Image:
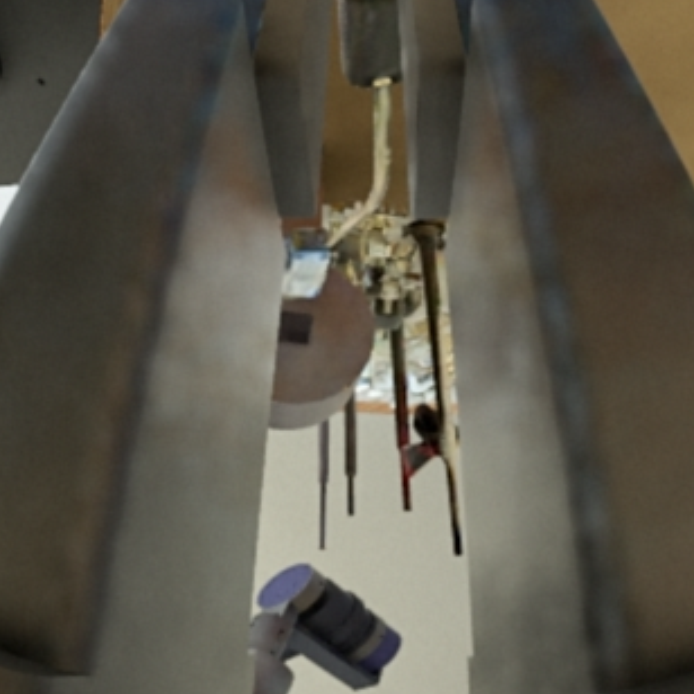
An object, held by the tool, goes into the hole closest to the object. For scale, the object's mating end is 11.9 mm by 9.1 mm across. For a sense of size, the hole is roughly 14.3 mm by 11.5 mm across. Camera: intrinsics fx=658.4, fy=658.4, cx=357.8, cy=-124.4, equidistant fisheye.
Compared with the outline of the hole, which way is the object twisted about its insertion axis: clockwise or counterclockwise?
It's twisted counterclockwise.
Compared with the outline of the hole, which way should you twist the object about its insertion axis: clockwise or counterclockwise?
Twist it clockwise.
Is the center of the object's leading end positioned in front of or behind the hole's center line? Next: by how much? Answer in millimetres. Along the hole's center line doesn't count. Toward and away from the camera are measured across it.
3.4 mm behind
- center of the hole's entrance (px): (290, 327)
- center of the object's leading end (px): (297, 284)
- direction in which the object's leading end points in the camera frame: [-0.16, 0.86, 0.49]
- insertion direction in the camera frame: [-0.14, 0.86, 0.49]
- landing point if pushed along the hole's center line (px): (291, 317)
